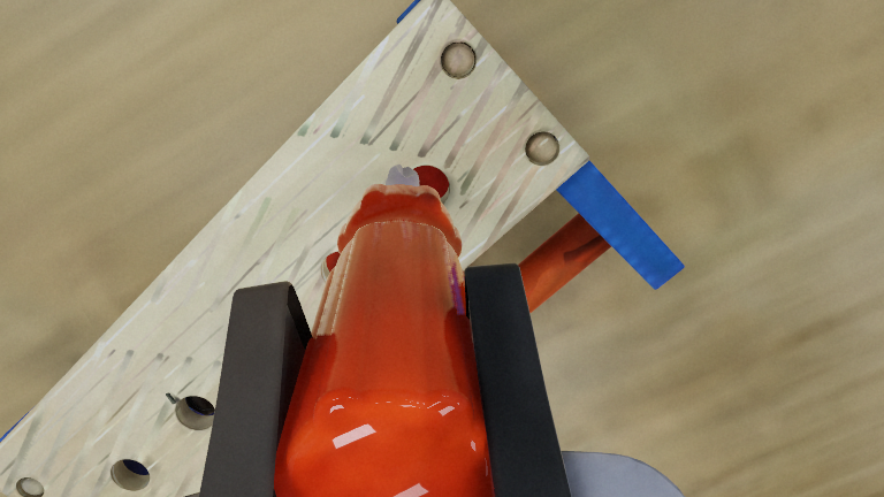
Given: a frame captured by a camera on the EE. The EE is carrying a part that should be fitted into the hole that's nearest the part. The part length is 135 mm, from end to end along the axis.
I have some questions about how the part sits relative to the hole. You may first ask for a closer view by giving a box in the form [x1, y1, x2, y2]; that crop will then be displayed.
[310, 70, 480, 240]
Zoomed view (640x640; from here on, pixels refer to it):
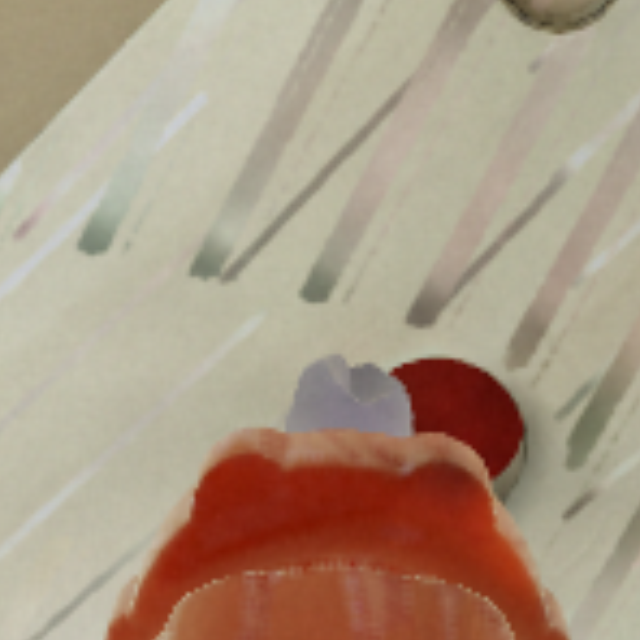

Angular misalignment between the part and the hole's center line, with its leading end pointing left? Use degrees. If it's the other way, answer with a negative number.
3.8

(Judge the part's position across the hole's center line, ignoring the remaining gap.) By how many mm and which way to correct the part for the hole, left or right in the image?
6.8 mm right

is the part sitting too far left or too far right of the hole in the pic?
too far left

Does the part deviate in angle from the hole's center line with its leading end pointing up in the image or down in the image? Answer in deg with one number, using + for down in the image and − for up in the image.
-1.0

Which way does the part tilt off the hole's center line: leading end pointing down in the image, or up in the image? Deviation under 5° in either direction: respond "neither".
neither

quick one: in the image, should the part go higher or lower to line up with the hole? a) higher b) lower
b
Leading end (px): (345, 383)
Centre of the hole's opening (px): (438, 442)
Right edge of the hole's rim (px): (525, 443)
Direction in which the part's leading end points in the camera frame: [-0.06, -0.36, 0.93]
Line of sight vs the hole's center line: 14.8°

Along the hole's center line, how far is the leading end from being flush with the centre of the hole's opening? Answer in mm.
Unclear when looking along the axis: probably 0 to 15 mm. A look from the side would help.
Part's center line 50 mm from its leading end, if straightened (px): (287, 577)
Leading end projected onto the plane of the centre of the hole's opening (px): (355, 350)
